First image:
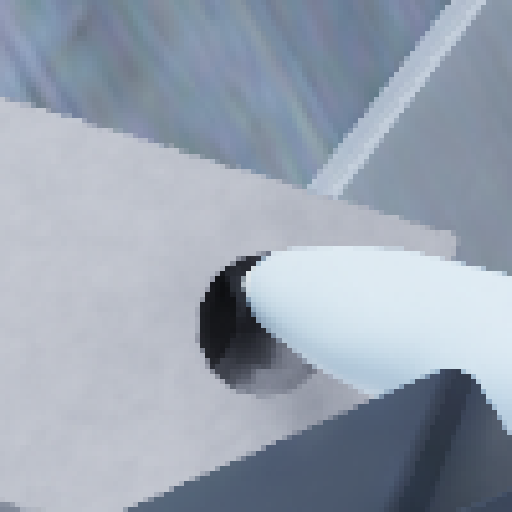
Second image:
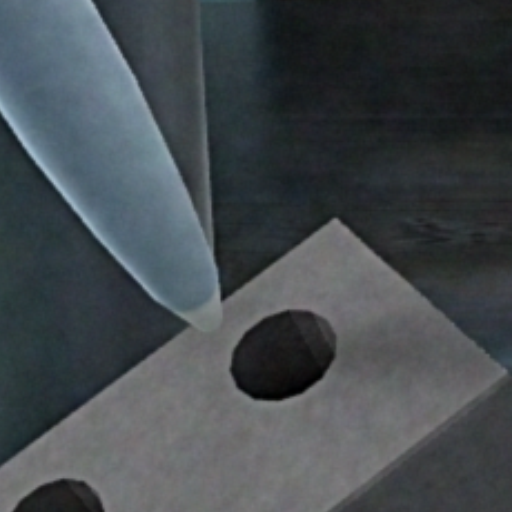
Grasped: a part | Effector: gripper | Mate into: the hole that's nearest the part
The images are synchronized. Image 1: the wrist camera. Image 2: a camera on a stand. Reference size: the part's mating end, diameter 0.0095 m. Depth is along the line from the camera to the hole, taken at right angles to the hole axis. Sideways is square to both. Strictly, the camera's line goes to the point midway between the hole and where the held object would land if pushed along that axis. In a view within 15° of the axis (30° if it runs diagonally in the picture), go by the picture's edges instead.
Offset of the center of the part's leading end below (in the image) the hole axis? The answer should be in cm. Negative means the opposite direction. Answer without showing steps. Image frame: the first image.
-0.32
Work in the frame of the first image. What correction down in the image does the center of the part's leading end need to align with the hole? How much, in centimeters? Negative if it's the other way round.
0.32
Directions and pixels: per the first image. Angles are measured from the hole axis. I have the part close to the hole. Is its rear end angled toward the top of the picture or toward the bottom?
Bottom
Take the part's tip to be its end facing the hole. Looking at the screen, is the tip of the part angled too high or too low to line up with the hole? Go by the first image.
Too high
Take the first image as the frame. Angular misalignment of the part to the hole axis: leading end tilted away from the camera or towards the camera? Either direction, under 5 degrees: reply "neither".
neither
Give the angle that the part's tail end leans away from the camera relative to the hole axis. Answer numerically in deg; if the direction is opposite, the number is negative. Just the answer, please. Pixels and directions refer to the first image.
-1
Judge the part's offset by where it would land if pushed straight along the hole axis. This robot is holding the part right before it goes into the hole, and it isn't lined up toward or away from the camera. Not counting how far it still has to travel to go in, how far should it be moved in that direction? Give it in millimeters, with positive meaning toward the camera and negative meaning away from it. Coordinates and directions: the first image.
-3.7 mm
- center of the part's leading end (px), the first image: (258, 283)
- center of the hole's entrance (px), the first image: (265, 325)
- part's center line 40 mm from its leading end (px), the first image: (458, 342)
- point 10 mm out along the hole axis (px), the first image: (312, 331)
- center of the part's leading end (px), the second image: (210, 321)
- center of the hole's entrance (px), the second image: (282, 354)
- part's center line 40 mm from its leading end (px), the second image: (28, 27)
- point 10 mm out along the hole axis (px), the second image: (247, 292)
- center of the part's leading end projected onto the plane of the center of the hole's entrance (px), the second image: (237, 365)
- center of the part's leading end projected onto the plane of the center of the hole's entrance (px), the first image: (224, 280)
